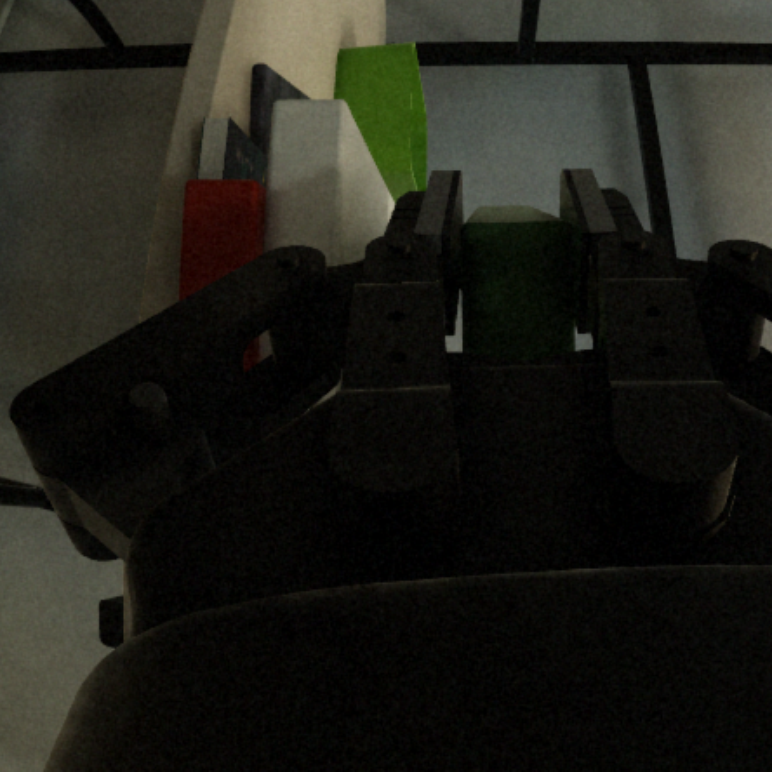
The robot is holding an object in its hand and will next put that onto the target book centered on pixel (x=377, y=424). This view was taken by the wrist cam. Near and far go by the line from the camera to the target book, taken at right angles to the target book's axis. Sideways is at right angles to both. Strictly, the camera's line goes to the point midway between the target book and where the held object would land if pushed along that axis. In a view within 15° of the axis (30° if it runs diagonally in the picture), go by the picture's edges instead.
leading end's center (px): [476, 486]
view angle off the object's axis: 88°
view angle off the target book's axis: 82°
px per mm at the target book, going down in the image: 2.6
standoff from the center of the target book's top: 35.7 mm
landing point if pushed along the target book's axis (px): [365, 485]

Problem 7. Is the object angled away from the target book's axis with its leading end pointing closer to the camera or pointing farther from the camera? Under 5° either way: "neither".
neither

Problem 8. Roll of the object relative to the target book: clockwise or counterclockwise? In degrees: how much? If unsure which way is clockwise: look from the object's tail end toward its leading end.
counterclockwise, 14°

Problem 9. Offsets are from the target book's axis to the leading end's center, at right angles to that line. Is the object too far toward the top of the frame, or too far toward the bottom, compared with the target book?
Too far toward the bottom

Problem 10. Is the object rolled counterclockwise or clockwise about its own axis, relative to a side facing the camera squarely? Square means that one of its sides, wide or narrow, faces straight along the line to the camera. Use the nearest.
counterclockwise

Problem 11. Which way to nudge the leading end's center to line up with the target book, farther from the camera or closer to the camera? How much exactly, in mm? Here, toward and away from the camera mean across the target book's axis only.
Unclear from this view: probably between 27.0 mm farther and 46.0 mm farther. A closer look or another angle would help.

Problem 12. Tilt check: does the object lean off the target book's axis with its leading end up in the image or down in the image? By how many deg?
up, 1°
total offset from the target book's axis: 37.2 mm
